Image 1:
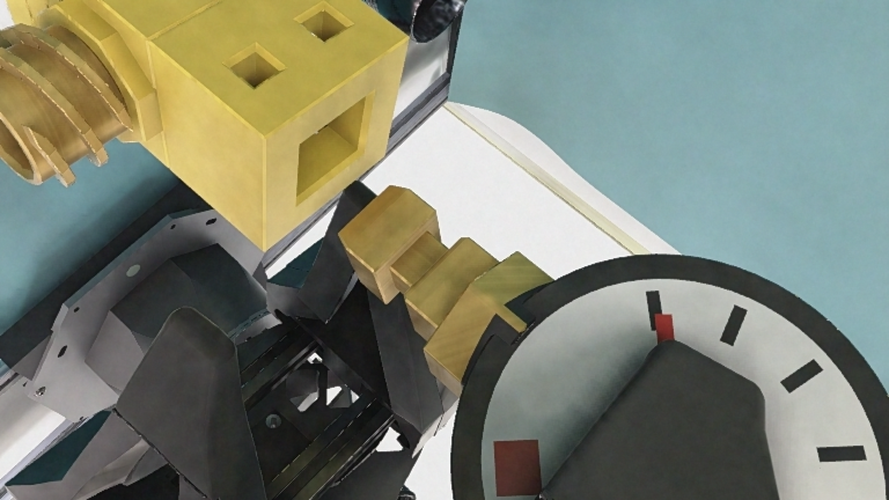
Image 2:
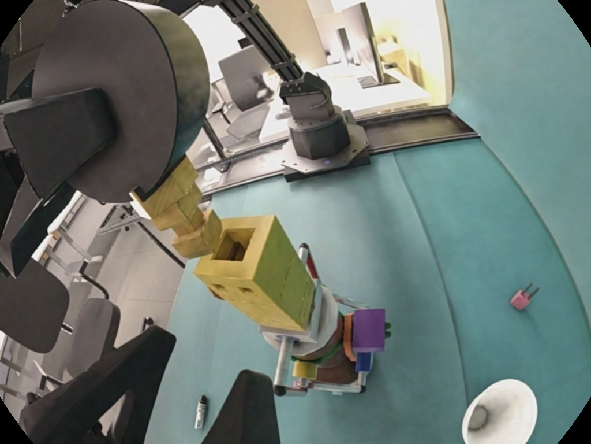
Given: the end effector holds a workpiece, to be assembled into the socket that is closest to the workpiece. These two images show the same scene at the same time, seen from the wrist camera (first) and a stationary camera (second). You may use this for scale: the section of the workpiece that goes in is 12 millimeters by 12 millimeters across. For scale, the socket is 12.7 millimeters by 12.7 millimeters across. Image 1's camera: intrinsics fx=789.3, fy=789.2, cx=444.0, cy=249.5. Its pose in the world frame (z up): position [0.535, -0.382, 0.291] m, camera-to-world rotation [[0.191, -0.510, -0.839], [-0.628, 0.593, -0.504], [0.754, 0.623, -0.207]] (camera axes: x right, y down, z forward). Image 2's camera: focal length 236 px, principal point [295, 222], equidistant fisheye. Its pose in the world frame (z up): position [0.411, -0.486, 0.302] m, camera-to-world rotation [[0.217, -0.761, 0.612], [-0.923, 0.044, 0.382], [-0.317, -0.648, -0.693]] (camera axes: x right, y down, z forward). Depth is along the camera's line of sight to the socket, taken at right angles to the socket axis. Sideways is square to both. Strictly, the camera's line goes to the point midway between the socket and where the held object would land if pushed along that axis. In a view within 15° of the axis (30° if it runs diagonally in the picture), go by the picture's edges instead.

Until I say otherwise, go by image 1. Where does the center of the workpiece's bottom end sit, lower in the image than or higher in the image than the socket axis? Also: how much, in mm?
lower, 4.9 mm
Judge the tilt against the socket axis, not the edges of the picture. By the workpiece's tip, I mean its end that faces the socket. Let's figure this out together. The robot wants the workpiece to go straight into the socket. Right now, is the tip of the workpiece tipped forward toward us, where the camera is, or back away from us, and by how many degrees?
Back away from us, 7.5 degrees.
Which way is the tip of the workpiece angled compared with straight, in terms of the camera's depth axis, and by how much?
Away from the camera, 7.5°
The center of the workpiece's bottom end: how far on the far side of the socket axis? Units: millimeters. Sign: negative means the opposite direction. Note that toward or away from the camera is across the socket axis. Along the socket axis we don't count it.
+5.1
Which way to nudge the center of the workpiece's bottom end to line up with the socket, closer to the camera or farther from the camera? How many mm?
closer, 5.1 mm
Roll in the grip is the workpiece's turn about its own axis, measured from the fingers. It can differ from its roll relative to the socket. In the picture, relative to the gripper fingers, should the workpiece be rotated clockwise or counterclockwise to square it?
It should be rotated clockwise.
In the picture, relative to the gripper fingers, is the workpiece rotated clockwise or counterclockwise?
It's rotated counterclockwise.
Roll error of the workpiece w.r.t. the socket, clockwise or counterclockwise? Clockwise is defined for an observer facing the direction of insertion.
counterclockwise
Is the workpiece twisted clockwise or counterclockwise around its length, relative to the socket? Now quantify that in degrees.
counterclockwise, 15.1°
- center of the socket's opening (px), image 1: [334, 149]
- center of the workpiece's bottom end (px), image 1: [369, 224]
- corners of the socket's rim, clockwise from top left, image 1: [302, 144], [372, 93], [362, 153], [298, 202]
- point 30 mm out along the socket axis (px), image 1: [502, 287]
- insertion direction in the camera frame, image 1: [-0.75, -0.62, 0.21]
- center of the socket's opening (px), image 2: [232, 244]
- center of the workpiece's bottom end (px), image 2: [206, 245]
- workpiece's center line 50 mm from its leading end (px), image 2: [110, 103]
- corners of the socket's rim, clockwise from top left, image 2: [225, 230], [254, 229], [241, 261], [211, 259]
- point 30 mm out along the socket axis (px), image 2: [181, 179]
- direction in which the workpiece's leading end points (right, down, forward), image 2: [0.35, 0.72, 0.59]
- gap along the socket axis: 9.1 mm
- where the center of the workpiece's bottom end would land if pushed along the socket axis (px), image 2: [221, 260]
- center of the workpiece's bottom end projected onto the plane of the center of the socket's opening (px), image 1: [322, 185]
